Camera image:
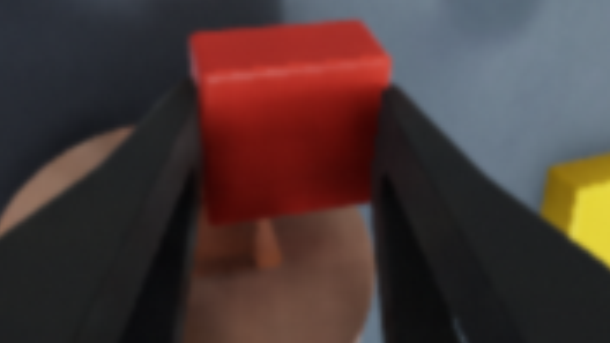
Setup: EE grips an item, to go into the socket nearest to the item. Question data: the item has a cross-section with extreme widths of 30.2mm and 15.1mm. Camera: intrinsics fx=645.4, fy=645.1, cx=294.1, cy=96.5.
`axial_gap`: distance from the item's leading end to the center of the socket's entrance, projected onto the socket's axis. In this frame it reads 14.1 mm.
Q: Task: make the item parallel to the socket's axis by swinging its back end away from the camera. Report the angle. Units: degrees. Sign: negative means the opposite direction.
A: -6
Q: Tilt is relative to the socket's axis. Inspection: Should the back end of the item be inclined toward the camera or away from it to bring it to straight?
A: The back end should be inclined 6° toward the camera.
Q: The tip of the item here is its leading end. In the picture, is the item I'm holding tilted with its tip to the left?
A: No
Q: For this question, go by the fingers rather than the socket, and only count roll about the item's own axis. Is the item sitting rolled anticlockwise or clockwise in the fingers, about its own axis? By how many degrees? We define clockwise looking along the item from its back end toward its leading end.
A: Anticlockwise, 14°
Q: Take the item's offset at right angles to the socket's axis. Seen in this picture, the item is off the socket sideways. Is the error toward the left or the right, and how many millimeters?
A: Toward the right, 16.4 mm
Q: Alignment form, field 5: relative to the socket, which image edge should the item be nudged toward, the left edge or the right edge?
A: Left edge
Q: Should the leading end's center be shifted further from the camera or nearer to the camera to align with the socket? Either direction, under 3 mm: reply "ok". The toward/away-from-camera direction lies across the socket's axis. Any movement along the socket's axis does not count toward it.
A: ok
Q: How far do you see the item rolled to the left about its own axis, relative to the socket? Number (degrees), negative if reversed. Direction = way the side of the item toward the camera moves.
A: 2
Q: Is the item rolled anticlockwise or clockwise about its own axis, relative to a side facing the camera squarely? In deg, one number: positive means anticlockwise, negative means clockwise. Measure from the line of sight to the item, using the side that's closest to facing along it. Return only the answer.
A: 15
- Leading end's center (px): [284, 190]
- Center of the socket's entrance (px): [190, 240]
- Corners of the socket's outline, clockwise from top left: [99, 216], [261, 196], [283, 264], [104, 292]
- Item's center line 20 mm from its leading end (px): [287, 97]
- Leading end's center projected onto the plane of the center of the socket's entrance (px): [275, 240]
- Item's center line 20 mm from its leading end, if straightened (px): [299, 105]
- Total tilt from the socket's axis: 8°
